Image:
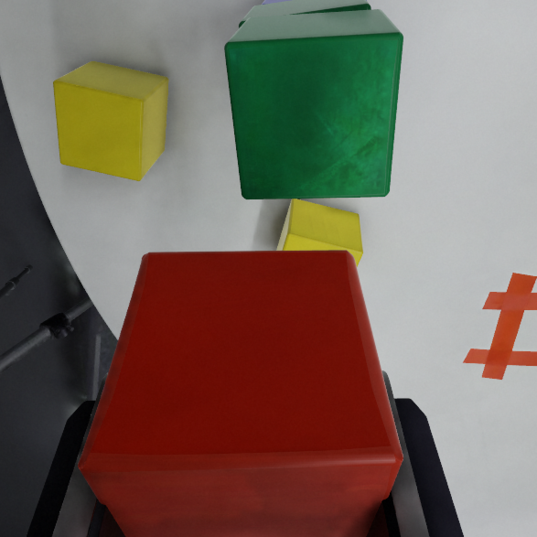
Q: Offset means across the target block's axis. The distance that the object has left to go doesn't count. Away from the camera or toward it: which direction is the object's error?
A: Away from the camera.

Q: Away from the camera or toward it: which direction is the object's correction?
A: Toward the camera.

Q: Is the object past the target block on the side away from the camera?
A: Yes

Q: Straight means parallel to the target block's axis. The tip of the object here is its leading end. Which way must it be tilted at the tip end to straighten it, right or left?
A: right

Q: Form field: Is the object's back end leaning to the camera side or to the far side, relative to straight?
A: The back end leans 5° to the far side.

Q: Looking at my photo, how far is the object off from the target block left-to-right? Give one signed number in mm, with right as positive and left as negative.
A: -11 mm

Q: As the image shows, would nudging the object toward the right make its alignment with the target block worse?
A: No

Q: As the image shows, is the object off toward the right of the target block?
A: No

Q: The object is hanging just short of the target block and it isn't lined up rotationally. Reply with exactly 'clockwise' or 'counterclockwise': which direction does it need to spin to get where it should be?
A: counterclockwise
